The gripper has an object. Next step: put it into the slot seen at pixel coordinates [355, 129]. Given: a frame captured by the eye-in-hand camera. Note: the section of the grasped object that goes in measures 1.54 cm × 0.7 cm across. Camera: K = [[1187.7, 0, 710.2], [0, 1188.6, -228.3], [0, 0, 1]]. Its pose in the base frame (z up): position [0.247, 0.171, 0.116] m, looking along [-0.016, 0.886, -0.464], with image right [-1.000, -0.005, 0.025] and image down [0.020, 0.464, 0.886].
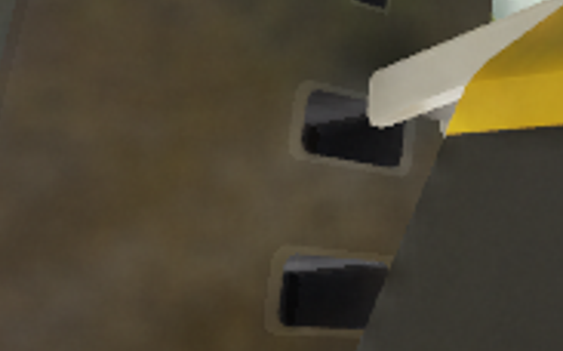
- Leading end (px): (412, 109)
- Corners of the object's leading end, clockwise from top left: (365, 71), (458, 93), (457, 145), (361, 127)
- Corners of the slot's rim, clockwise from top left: (308, 87), (406, 109), (400, 169), (299, 151)
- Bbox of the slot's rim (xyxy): [299, 87, 406, 169]
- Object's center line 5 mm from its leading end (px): (437, 99)
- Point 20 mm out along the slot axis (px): (473, 107)
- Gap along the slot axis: 2.1 mm
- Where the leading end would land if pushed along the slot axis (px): (400, 111)
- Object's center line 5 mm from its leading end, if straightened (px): (440, 103)
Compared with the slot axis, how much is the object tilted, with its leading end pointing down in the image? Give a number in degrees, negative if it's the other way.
7
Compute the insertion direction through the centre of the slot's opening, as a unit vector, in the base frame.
[0.83, 0.56, 0.00]
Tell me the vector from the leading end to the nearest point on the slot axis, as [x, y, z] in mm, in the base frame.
[4.0, -5.9, 3.4]
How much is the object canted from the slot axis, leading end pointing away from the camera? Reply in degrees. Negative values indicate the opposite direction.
3
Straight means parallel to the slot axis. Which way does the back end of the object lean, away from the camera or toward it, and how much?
Toward the camera, 3 degrees.
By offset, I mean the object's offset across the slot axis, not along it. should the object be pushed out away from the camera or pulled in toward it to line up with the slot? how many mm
pulled in toward the camera, 7.8 mm
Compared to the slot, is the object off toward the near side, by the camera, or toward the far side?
Toward the far side, 7.8 mm.
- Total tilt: 8 degrees
